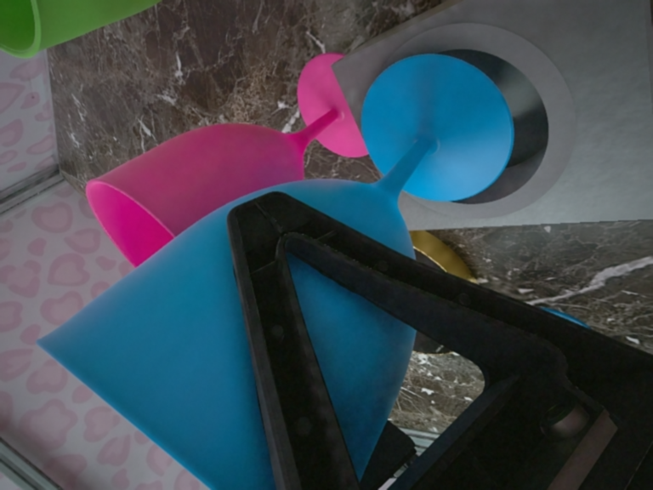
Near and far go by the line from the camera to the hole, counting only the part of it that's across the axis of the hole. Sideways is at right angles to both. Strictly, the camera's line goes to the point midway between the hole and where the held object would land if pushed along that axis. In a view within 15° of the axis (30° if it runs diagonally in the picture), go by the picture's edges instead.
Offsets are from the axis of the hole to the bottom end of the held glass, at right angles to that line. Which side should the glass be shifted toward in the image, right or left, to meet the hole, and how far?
Right, 10.0 mm
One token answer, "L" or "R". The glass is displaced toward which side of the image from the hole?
L
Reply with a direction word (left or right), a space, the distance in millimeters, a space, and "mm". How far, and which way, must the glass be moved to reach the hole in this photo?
right 10.0 mm
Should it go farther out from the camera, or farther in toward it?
Farther in toward the camera, 5.1 mm.
